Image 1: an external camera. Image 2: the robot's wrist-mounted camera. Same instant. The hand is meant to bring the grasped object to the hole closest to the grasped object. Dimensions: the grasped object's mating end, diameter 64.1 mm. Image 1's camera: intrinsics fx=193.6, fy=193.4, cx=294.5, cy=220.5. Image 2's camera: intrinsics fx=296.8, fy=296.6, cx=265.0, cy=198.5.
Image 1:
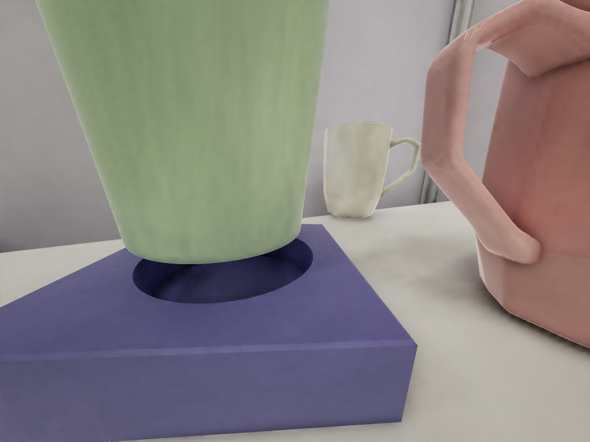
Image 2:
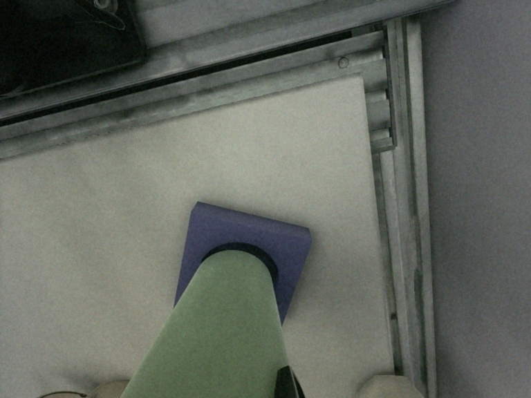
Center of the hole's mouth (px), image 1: (234, 252)
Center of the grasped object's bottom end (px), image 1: (224, 232)
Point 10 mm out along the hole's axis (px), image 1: (232, 230)
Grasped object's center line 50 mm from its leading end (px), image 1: (215, 92)
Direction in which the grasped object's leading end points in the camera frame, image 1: [-0.02, 0.97, 0.24]
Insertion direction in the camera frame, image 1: [-0.02, 0.97, 0.24]
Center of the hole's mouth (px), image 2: (238, 278)
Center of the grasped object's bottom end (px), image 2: (233, 282)
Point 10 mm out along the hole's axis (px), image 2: (237, 285)
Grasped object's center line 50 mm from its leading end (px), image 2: (225, 329)
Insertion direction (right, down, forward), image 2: [0.01, -0.35, 0.94]
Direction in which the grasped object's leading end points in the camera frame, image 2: [0.01, -0.35, 0.94]
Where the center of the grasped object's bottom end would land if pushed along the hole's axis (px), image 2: (235, 274)
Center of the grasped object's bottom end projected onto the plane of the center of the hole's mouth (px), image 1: (226, 255)

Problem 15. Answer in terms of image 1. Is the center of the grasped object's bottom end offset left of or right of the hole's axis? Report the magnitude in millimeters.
Left, 3.4 mm

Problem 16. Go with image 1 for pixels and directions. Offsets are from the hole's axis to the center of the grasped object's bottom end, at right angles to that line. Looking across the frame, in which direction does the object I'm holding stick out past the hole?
To the left.

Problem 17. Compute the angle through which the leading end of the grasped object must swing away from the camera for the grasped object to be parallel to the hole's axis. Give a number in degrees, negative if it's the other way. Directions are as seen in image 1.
0

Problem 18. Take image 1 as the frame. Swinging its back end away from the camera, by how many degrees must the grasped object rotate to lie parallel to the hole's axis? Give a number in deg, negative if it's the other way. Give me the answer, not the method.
0

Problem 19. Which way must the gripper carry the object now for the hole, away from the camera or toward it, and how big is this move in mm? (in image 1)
Away from the camera, 2.3 mm.

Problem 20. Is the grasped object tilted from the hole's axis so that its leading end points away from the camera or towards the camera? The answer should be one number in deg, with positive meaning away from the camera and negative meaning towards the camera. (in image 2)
0
